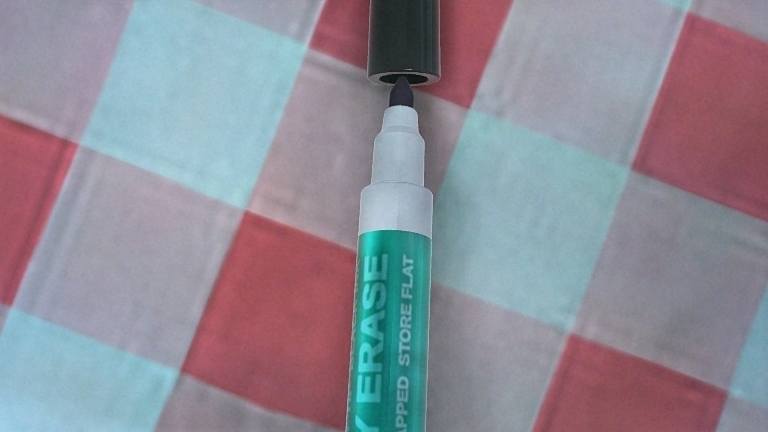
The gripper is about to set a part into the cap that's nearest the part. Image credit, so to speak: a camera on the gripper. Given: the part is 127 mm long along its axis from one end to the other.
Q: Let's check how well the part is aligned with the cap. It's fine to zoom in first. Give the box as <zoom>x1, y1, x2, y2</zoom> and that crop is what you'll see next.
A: <zoom>280, 10, 480, 210</zoom>
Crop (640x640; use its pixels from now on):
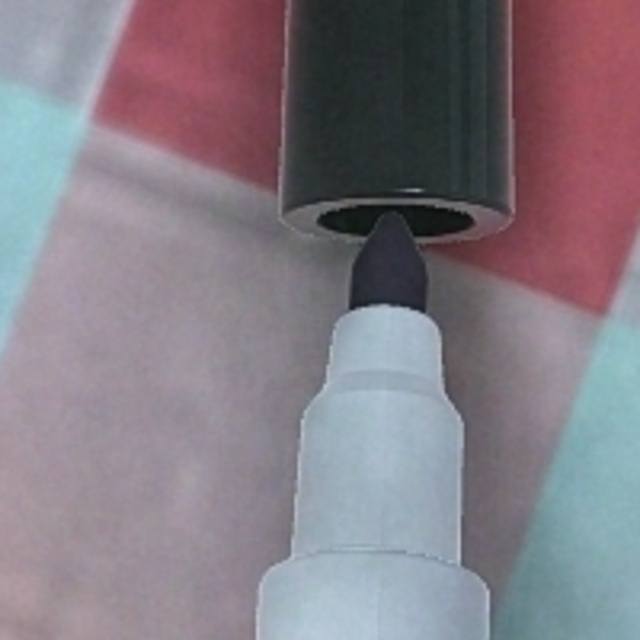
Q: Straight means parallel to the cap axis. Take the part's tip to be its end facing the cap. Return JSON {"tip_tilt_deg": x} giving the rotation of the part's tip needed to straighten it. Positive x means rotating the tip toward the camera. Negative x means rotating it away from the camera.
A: {"tip_tilt_deg": 15.8}
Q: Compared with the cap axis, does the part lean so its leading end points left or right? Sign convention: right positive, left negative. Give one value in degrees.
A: +1.6
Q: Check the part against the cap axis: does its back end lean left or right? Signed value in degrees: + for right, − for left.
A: -1.6
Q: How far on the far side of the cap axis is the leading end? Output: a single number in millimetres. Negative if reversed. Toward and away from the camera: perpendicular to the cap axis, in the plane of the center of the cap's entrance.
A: -7.1
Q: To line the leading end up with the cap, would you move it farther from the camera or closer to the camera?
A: Farther
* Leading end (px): [392, 215]
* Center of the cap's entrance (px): [395, 221]
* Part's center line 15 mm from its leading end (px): [382, 422]
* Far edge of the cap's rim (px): [395, 237]
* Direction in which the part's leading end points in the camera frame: [0.05, -0.95, 0.30]
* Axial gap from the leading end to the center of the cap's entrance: 1.1 mm
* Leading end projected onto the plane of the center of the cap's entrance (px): [392, 199]
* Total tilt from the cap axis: 15.9 degrees
